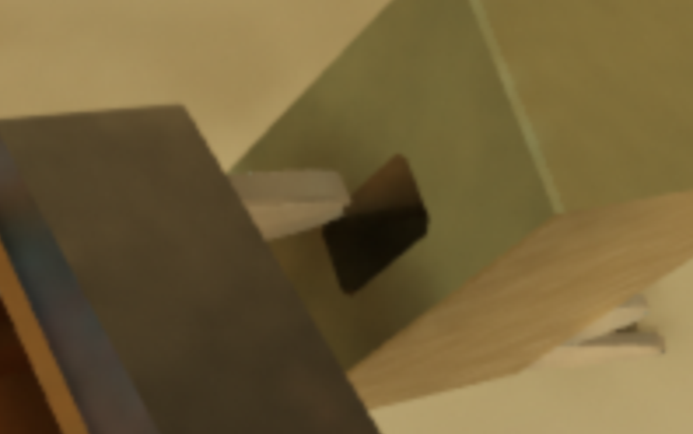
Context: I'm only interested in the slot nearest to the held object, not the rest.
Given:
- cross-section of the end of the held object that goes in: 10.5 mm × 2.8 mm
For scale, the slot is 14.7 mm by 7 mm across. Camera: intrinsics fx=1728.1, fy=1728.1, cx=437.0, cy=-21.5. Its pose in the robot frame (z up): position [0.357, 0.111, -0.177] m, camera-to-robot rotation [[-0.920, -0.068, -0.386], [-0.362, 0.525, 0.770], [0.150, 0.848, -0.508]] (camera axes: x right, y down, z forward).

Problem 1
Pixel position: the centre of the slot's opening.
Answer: (373, 226)
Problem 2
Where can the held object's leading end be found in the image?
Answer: (340, 196)
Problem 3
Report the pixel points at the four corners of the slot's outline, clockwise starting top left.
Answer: (318, 224), (402, 147), (433, 229), (345, 301)
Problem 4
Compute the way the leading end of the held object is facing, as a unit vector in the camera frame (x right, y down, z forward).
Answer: [0.66, -0.02, 0.75]
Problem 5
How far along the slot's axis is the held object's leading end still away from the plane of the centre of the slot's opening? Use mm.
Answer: 2.2 mm
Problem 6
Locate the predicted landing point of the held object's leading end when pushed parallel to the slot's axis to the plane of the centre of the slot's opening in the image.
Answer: (363, 192)
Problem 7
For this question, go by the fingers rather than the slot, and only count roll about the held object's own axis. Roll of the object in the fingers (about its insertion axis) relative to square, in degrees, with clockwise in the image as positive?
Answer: 6°
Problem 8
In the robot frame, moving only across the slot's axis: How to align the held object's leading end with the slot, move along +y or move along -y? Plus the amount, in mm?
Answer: 0.4 mm +y
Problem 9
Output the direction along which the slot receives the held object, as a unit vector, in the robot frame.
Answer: [-0.96, 0.15, -0.23]
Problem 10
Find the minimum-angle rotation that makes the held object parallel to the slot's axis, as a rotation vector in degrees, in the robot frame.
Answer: [-2, 5, 11]
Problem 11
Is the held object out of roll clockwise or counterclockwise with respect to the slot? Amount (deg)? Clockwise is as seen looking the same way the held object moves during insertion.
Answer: 2° counterclockwise
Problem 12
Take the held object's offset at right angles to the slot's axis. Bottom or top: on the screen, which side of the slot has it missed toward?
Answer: top
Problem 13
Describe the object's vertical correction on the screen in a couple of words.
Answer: Move it down
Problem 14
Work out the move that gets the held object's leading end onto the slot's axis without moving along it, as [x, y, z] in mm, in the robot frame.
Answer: [-0.6, 0.4, 2.8]
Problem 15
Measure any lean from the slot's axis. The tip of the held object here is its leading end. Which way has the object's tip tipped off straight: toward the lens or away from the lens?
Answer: Away from the lens, by 12°.
